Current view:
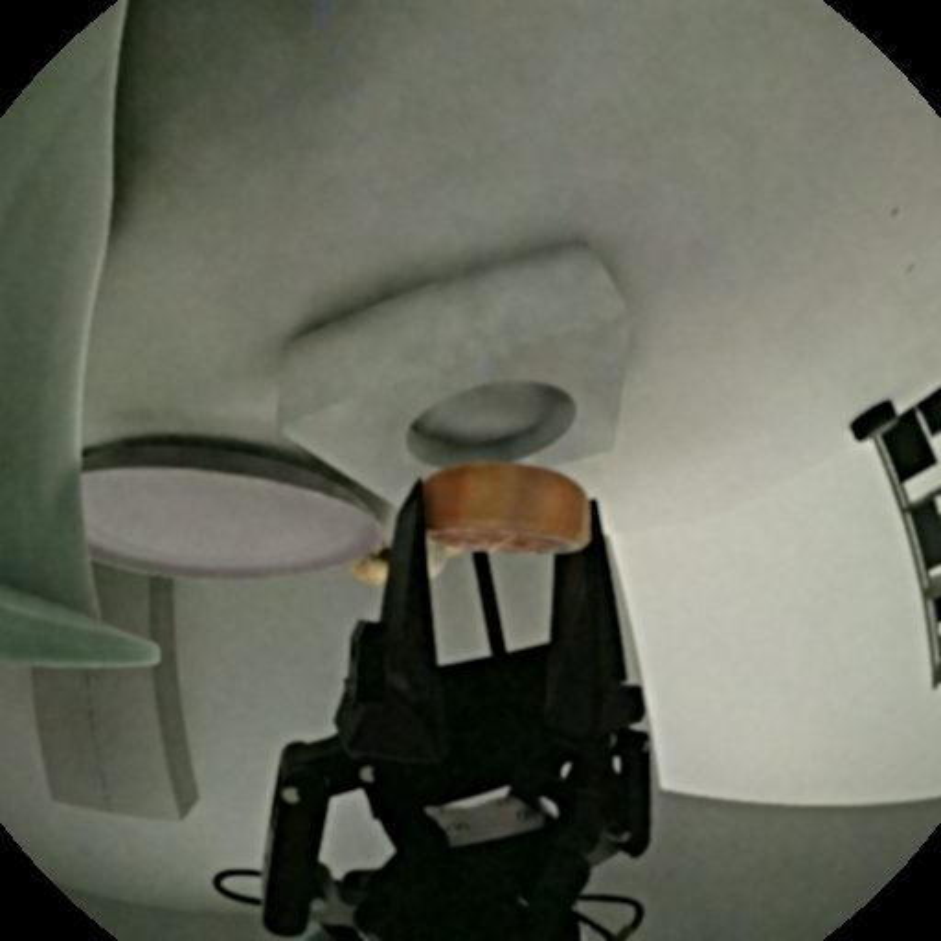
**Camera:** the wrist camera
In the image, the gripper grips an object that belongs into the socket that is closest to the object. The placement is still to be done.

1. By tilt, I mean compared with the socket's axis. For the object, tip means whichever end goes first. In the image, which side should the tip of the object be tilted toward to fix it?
Left

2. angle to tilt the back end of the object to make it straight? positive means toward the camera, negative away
+3°
